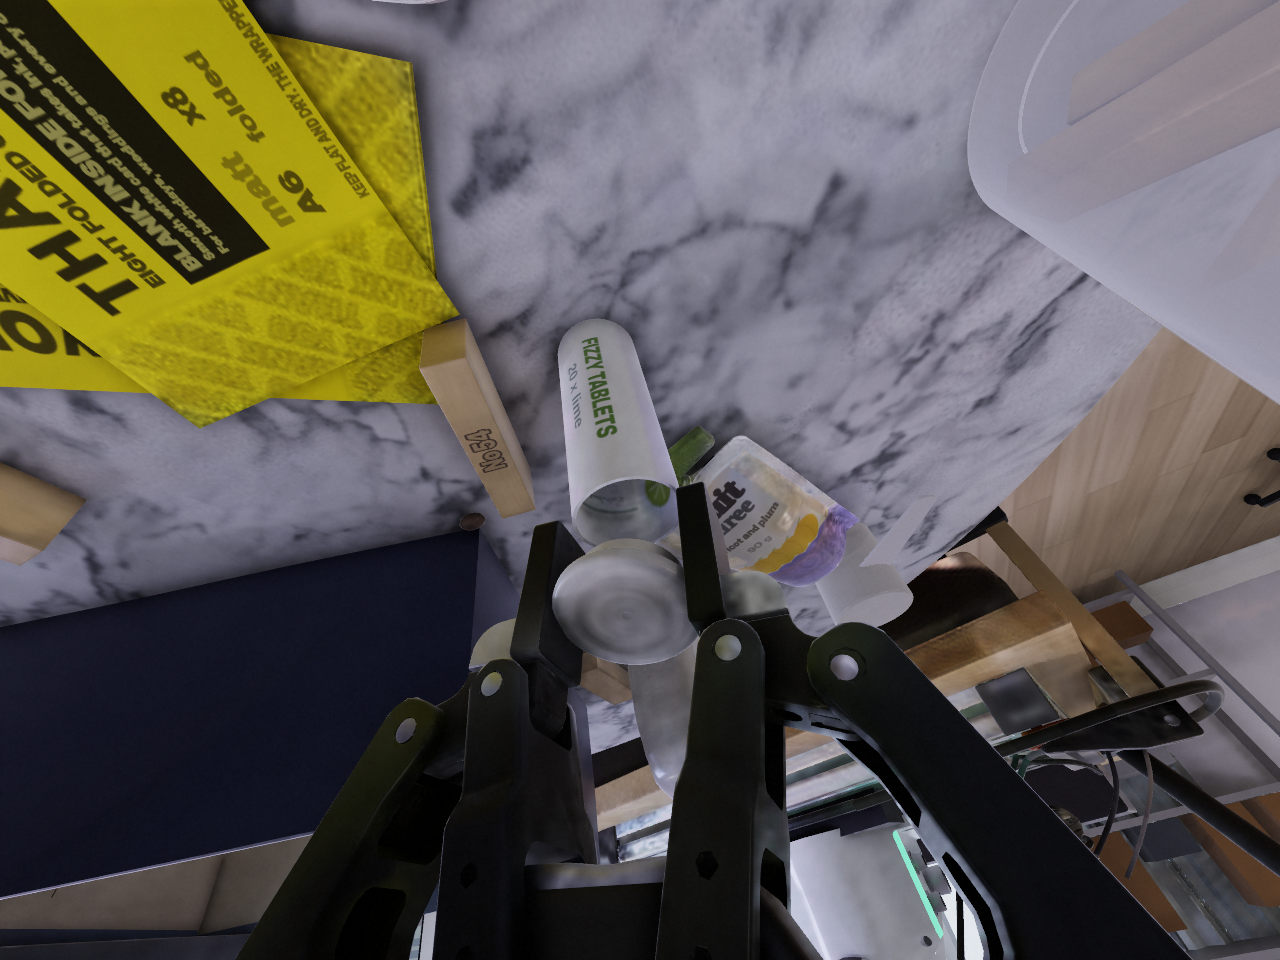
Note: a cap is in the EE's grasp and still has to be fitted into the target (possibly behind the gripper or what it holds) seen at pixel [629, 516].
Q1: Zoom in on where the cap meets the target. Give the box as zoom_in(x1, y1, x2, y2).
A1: zoom_in(500, 430, 750, 680)
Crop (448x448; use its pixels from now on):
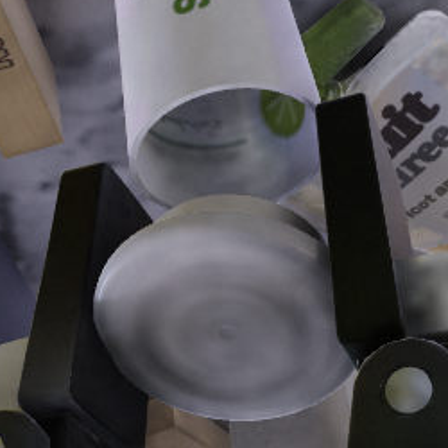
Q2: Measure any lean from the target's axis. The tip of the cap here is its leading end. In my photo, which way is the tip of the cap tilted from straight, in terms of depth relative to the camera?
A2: Away from the camera
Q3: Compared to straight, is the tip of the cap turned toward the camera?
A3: No
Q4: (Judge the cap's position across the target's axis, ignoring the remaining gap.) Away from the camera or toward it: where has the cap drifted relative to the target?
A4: Away from it
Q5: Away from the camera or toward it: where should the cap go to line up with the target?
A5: Toward it
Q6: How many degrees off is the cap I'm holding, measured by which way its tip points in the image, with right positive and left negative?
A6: 13°
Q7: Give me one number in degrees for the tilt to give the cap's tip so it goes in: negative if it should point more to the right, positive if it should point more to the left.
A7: +13°
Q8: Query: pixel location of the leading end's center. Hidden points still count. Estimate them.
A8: (236, 273)
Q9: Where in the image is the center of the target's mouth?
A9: (231, 154)
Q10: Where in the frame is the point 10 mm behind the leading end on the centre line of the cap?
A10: (228, 327)
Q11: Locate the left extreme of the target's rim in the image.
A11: (137, 173)
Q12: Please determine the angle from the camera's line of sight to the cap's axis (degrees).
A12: 43°
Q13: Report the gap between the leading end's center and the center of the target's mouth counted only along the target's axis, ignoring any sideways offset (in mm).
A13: 16 mm
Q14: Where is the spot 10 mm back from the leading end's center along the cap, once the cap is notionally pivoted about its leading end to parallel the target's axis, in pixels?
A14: (248, 338)
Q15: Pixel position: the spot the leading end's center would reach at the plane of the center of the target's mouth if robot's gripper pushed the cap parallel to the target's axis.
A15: (219, 180)
